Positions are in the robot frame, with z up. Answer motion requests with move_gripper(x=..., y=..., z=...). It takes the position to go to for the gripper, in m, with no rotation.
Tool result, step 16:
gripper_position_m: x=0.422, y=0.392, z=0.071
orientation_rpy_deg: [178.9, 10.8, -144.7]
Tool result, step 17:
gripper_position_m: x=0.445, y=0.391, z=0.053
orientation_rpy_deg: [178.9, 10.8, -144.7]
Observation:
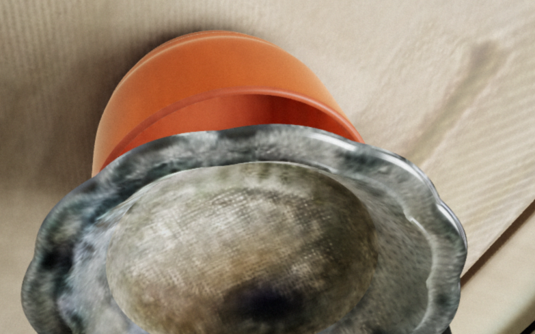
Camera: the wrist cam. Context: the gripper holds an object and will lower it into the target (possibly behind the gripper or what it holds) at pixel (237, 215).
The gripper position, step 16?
x=0.422, y=0.392, z=0.071
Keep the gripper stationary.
move_gripper(x=0.445, y=0.391, z=0.053)
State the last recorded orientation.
[178.9, 10.8, -144.7]
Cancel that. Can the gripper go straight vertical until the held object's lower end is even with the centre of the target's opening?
move_gripper(x=0.445, y=0.391, z=0.045)
